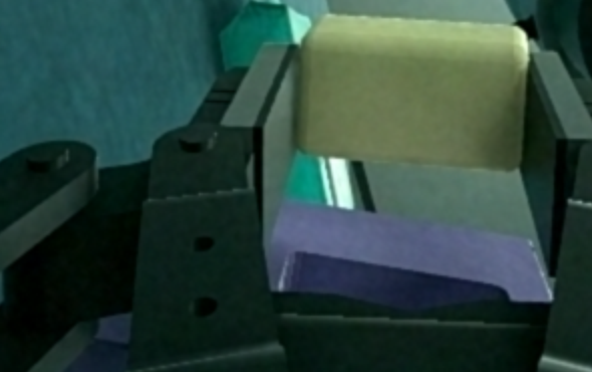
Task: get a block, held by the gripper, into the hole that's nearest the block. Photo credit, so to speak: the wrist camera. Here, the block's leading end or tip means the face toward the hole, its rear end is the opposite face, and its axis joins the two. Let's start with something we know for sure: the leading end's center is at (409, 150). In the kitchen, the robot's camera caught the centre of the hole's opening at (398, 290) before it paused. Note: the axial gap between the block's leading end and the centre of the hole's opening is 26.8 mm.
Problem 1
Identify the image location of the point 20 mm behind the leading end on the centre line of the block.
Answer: (411, 51)

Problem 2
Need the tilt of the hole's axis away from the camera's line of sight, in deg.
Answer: 63 degrees

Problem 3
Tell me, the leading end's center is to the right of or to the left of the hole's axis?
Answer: Left

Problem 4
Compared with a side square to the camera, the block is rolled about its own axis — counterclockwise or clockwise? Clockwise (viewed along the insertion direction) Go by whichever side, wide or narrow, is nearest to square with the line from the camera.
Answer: Clockwise

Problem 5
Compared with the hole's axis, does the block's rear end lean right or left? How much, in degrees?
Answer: Left, 8 degrees

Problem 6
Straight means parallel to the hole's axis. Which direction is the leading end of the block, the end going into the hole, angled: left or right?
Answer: right

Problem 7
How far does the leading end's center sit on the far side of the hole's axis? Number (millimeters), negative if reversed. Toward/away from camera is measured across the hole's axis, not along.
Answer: -0.3

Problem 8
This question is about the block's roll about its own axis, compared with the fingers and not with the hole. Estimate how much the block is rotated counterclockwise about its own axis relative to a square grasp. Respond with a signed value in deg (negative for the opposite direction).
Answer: -6

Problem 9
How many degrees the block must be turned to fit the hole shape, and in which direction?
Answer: 7° counterclockwise

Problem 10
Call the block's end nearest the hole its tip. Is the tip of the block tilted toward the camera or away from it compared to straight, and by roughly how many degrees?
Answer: Away from the camera, 9°

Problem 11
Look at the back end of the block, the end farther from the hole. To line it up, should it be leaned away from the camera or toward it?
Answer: Away
